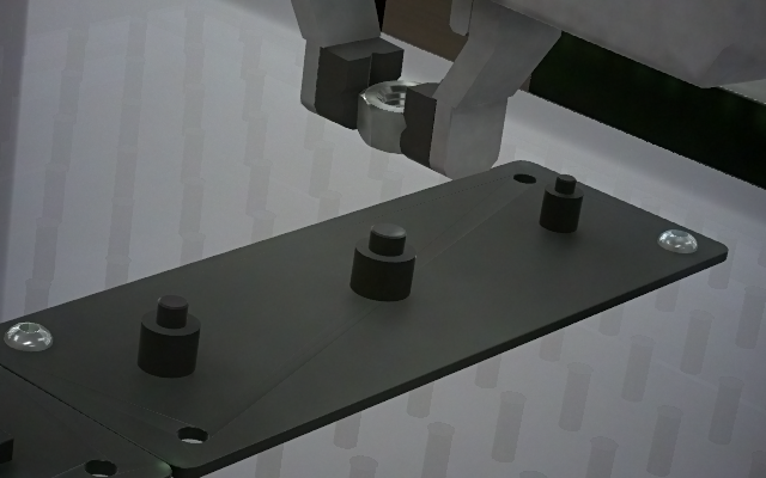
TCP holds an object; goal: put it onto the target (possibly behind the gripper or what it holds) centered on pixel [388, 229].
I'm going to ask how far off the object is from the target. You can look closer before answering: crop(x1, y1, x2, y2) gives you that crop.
crop(280, 100, 490, 310)
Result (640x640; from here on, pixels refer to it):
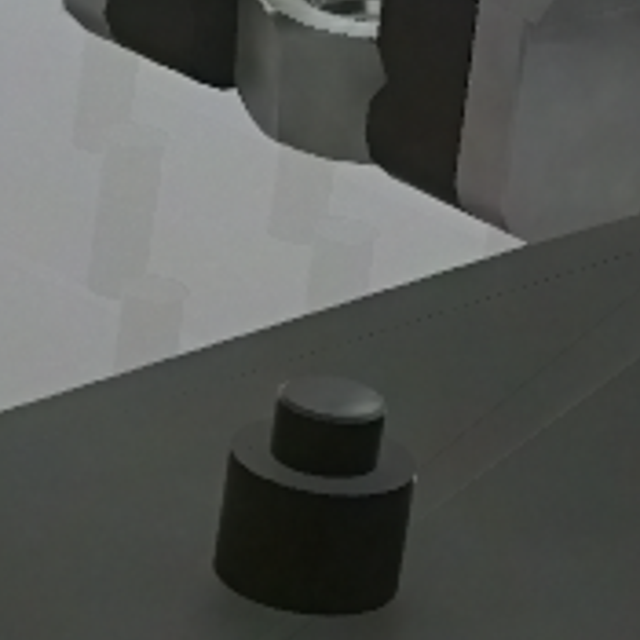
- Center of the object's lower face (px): (373, 113)
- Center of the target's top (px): (332, 395)
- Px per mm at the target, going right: 13.2
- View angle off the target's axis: 67 degrees
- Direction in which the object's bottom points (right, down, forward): [-0.05, 0.89, 0.45]
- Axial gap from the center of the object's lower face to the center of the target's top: 23 mm
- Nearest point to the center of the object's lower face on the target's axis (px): (375, 109)
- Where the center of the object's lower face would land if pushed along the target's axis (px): (330, 399)

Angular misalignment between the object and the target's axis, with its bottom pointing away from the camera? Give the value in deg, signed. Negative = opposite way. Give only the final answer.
4

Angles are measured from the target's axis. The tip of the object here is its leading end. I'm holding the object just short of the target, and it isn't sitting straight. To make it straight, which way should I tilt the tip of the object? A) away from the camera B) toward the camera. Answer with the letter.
B

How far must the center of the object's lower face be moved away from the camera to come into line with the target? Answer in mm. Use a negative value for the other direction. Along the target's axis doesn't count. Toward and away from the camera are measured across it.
1

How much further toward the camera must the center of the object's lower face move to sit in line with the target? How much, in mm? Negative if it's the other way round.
-1
